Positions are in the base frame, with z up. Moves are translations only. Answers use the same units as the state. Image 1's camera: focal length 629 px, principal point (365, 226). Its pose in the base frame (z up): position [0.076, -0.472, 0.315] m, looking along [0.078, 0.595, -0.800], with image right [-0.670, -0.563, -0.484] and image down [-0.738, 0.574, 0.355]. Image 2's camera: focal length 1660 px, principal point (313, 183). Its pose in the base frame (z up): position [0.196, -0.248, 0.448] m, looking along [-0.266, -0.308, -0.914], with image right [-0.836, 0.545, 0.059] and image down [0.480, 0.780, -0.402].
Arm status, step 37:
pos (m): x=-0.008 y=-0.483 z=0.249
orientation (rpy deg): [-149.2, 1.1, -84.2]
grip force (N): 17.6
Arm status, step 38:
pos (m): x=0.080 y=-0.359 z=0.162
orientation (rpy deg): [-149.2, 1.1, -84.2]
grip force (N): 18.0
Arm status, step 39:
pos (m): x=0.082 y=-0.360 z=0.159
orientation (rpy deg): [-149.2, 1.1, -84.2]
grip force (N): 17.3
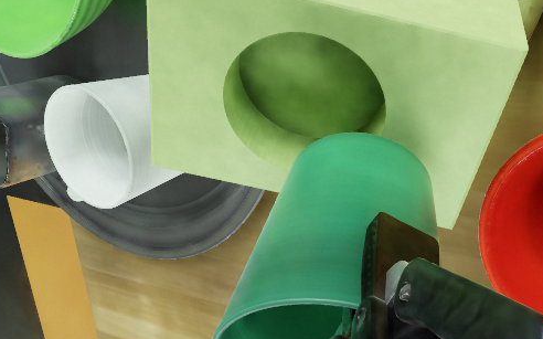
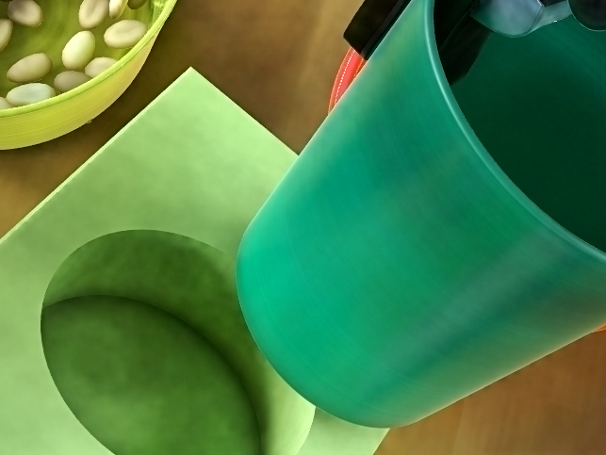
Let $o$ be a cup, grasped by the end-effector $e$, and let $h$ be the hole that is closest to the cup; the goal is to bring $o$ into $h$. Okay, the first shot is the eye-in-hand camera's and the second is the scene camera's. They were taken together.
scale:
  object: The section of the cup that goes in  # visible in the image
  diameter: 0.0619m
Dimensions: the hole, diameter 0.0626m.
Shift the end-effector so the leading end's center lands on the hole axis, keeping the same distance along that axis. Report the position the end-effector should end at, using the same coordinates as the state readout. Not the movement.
x=0.111 y=-0.369 z=0.176
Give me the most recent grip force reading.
17.3 N
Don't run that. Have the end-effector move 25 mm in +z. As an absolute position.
x=0.082 y=-0.360 z=0.184
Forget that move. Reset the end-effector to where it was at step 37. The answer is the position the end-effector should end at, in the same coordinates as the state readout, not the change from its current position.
x=-0.008 y=-0.483 z=0.249
